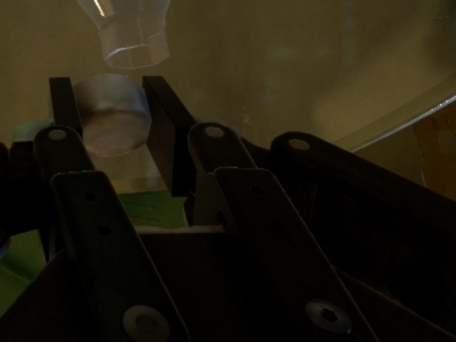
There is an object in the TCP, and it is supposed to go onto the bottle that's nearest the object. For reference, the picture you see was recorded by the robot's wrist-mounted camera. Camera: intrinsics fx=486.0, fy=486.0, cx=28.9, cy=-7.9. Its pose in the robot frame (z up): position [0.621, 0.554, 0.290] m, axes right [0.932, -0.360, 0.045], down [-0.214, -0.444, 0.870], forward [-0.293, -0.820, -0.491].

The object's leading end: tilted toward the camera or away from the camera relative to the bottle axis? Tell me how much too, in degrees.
Away, 21°
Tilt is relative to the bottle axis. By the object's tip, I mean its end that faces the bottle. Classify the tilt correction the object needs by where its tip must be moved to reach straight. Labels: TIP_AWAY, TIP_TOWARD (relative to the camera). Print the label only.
TIP_TOWARD
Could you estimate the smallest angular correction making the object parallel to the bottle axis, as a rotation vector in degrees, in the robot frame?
[20, -6, 0]
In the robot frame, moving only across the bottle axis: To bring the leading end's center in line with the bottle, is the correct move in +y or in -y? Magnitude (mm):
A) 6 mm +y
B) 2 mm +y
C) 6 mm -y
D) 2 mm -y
B
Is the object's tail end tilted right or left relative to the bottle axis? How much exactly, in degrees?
Right, 3°
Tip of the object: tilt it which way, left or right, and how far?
3° to the right
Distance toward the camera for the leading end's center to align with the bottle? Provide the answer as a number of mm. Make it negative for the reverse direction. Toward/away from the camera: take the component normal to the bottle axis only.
4
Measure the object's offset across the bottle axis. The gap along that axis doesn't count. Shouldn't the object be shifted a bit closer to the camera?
Yes
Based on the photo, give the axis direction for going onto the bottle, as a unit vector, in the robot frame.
[0.00, 0.00, -1.00]
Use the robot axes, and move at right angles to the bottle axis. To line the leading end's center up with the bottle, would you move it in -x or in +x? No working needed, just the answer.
+x
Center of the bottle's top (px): [136, 57]
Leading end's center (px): [104, 99]
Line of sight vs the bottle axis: 69°
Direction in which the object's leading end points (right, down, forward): [-0.02, -0.64, 0.77]
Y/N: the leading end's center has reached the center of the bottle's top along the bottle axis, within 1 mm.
No
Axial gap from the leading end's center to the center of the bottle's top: 12 mm
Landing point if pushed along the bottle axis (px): [100, 66]
